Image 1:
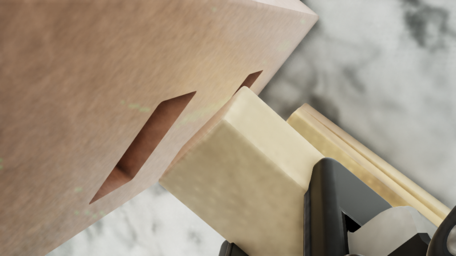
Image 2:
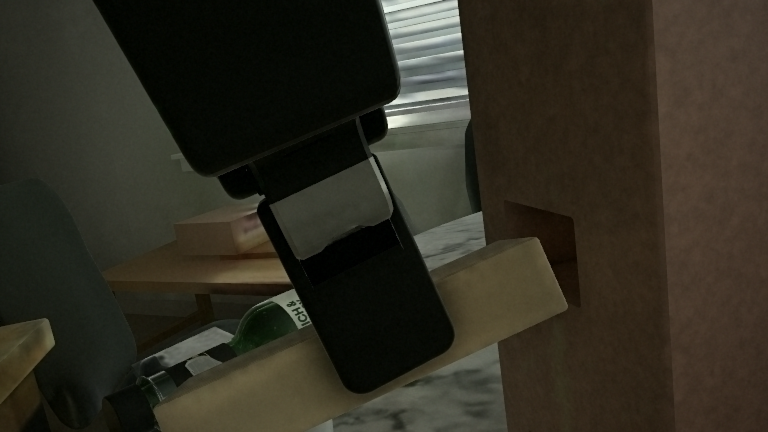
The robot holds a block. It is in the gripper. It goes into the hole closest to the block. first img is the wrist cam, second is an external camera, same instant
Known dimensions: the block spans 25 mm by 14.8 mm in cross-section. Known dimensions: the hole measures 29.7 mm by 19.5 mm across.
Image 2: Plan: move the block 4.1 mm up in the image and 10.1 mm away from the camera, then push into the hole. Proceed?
No. Tilt the block's back end 10 degrees up in the image and 10 degrees towards the camera, pivoting on its leading end. Turn it 15 degrees clockwise, as seen from its back end. Then make that move, and guide it straight in.
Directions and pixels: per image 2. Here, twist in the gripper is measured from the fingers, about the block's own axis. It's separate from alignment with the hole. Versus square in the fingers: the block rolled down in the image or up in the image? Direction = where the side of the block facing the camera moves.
Up
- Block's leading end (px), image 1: (199, 133)
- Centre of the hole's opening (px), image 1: (144, 145)
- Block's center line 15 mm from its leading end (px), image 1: (251, 178)
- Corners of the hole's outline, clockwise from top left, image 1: (160, 101), (197, 90), (132, 179), (87, 205)
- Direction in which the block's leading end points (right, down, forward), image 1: [-0.74, -0.66, -0.13]
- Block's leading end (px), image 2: (531, 270)
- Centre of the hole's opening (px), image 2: (538, 249)
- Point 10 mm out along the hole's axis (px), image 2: (499, 258)
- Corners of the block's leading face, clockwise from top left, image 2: (500, 239), (538, 235), (571, 309), (526, 299)
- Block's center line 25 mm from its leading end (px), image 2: (421, 320)
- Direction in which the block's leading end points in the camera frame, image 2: [0.91, -0.39, 0.10]
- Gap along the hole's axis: 8.2 mm
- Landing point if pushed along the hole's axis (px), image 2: (566, 262)
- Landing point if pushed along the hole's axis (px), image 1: (171, 109)
